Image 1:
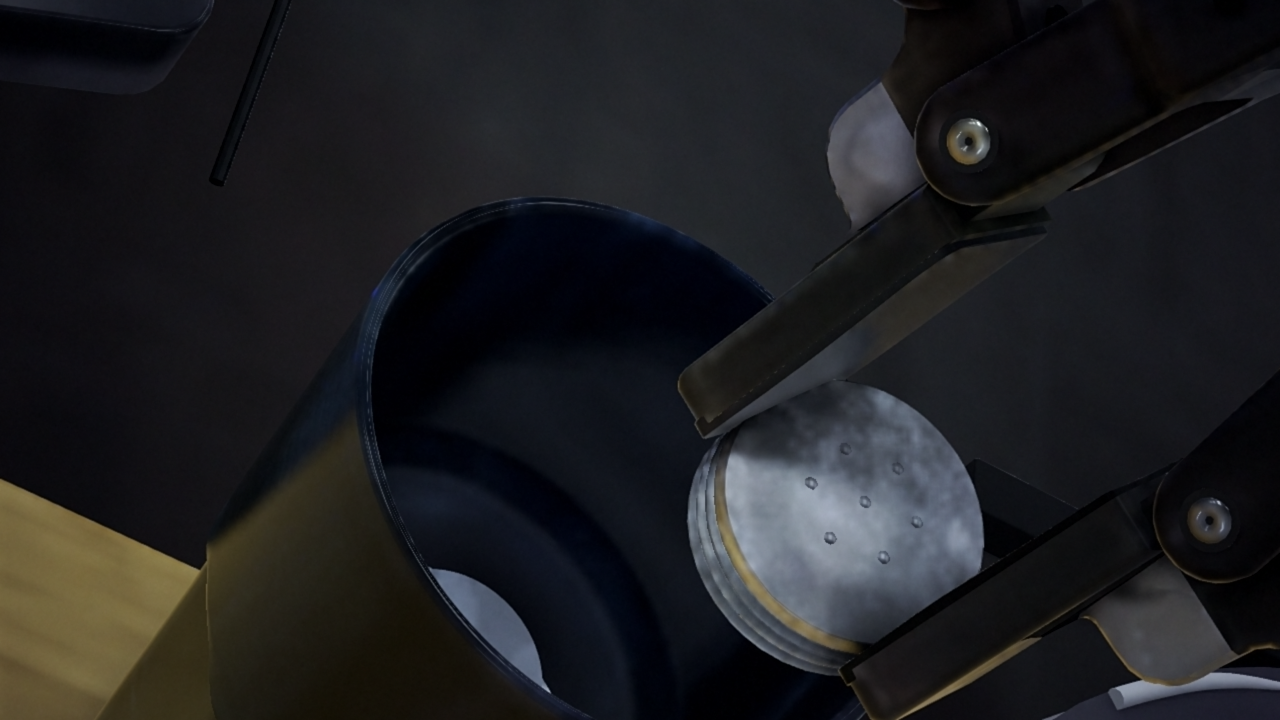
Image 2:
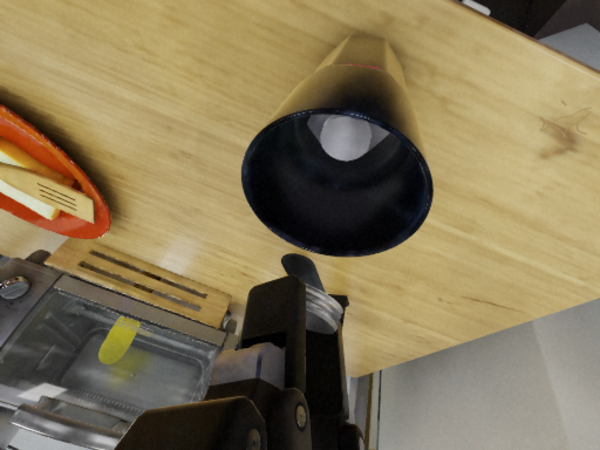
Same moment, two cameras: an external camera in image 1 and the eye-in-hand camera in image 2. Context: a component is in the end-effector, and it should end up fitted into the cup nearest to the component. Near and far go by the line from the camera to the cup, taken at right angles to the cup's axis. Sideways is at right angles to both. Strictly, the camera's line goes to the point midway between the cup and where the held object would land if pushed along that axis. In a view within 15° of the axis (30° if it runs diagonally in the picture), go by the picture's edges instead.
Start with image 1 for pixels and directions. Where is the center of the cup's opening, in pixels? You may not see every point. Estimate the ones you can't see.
[648, 466]
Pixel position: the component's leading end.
[820, 539]
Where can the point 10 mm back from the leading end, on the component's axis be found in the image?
[861, 503]
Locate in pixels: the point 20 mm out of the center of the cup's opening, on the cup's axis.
[741, 380]
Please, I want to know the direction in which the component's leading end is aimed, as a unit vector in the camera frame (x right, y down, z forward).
[-0.37, 0.42, 0.83]
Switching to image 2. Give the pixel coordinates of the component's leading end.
[307, 297]
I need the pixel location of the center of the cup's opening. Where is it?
[329, 200]
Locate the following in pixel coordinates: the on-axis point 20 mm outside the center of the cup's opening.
[320, 238]
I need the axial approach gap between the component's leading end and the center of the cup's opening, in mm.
31 mm
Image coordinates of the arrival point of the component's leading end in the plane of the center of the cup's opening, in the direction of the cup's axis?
[321, 240]
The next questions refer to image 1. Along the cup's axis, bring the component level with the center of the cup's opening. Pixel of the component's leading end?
[666, 667]
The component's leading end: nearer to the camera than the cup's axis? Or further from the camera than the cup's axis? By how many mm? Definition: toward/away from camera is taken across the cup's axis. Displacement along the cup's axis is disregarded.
nearer, 19 mm
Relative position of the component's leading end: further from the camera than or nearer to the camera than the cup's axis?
nearer
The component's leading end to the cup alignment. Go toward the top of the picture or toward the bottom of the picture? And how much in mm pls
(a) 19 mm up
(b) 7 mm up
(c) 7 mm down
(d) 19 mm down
a
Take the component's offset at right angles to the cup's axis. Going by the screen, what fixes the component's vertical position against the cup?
Bring it higher
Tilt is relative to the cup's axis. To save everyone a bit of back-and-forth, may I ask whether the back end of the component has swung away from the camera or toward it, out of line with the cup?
Toward
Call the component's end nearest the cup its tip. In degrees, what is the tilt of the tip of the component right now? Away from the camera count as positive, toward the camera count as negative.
+13°
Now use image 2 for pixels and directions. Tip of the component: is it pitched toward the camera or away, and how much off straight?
Toward, 9°
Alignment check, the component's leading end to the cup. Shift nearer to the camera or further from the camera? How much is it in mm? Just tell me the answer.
nearer, 27 mm
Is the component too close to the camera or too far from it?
Too far
